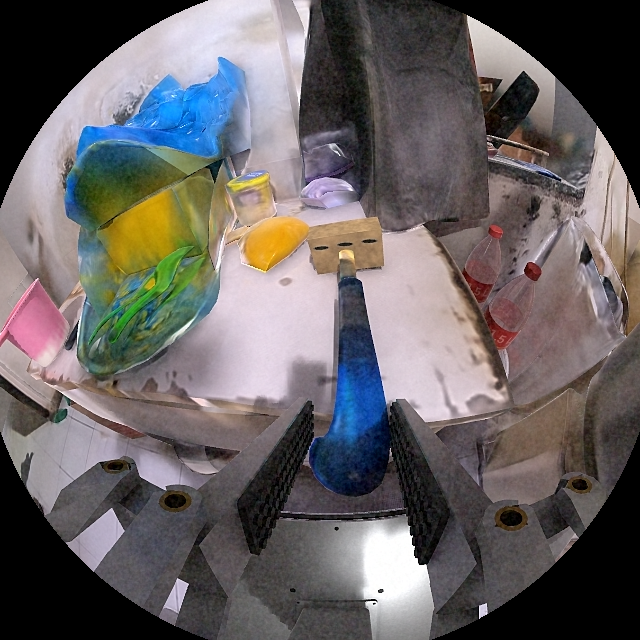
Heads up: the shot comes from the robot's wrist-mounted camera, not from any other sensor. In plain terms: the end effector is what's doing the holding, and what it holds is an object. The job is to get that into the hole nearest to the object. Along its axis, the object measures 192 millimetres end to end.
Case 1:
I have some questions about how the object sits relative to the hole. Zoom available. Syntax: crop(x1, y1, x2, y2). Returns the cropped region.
crop(290, 200, 390, 300)
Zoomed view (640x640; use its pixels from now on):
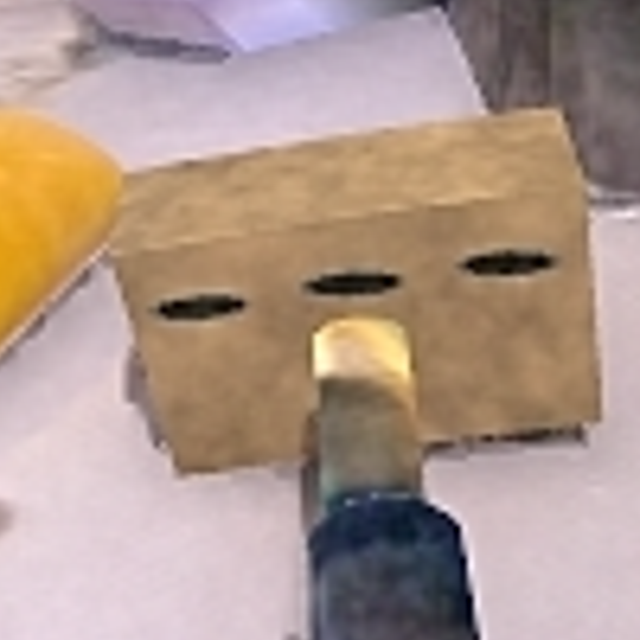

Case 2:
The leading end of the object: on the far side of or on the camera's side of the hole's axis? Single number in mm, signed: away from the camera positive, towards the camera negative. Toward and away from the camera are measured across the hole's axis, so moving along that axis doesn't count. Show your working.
Leading end at (358, 319), hole at (353, 284)
Gap along the axis ≈ 17.2 mm
Pushed straight in, it lands at (354, 259)
Its miss has a component of 25.1 px towards the camera
Scale that way ≈ 5.42 px/mm
Offset = 25.1 / 5.42 = 4.6 mm
Answer: -4.6

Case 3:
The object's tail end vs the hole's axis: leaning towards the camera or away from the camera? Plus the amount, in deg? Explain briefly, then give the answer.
Leading end at (358, 319)
50 mm back along its center line: (378, 529)
If it were straight, that would be at (372, 548)
The difference has a component of 17.4 px towards the camera
At about 6.23 px/mm, that's 17.4 / 6.23 = 2.8 mm
Its tail end leans asin(2.8 / 50) = 3° that way, so its leading end points away from the camera
Answer: 3° towards

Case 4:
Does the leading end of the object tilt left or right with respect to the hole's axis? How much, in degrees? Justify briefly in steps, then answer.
Leading end at (358, 319)
50 mm back along its center line: (378, 529)
If it were straight, that would be at (372, 548)
The difference has a component of 6.1 px right
At about 8.36 px/mm, that's 6.1 / 8.36 = 0.7 mm
Its tail end leans asin(0.7 / 50) = 1° that way, so its leading end points left
Answer: 1° left
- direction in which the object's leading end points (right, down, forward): [0.04, -0.73, 0.68]
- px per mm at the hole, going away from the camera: 5.4
